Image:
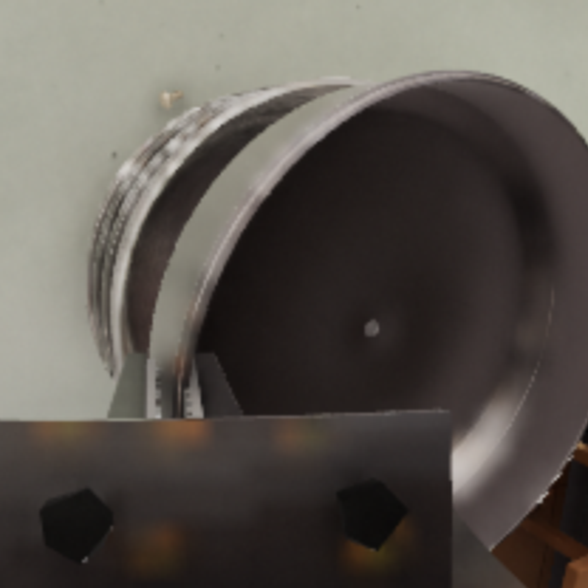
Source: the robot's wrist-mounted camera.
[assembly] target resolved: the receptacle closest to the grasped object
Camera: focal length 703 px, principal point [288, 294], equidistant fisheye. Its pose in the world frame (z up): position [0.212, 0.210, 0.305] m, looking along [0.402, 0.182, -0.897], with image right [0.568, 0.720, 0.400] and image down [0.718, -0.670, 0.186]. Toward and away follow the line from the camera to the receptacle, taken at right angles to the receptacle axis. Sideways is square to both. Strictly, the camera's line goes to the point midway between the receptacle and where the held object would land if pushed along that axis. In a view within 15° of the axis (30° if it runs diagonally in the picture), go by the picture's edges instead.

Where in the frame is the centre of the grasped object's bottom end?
[369, 327]

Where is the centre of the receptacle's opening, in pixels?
[347, 314]

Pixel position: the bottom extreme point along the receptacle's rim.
[255, 513]

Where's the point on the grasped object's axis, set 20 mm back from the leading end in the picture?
[408, 347]

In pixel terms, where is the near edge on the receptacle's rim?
[143, 222]

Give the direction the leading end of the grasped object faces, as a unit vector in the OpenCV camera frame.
[-0.49, -0.26, 0.84]

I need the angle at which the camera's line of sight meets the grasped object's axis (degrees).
40

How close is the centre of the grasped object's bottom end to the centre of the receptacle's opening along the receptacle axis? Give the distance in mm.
18.4 mm

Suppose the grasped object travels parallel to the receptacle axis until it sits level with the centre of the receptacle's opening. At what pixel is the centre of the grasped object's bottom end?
[341, 314]

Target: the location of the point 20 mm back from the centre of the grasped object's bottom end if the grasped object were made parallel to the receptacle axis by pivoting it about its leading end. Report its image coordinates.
[403, 342]

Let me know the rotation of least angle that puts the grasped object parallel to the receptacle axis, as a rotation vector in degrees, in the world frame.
[1, -7, 0]

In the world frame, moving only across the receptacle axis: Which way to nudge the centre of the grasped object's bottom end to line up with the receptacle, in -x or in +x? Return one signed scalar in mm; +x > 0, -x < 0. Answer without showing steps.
+1.5

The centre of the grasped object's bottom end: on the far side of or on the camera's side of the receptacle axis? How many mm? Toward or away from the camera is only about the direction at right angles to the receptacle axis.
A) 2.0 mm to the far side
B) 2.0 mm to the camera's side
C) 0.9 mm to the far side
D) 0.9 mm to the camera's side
B

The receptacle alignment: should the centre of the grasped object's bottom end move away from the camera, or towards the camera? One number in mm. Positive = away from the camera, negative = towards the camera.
+2.0

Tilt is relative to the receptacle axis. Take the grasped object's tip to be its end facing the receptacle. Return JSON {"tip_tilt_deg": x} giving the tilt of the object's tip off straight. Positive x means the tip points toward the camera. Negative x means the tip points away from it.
{"tip_tilt_deg": 7}

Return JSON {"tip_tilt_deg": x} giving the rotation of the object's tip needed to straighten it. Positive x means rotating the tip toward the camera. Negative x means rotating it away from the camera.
{"tip_tilt_deg": -7}

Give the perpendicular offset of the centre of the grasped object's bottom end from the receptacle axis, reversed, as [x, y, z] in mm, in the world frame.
[1.5, 1.7, 0.0]

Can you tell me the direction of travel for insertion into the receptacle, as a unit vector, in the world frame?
[0.00, 0.00, -1.00]

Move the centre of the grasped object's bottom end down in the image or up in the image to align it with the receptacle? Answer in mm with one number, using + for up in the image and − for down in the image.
+0.9

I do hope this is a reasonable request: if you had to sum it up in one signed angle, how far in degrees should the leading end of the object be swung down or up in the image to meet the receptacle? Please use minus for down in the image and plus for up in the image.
-2°

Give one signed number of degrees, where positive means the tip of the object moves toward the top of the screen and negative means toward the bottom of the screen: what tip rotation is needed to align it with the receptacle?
-2
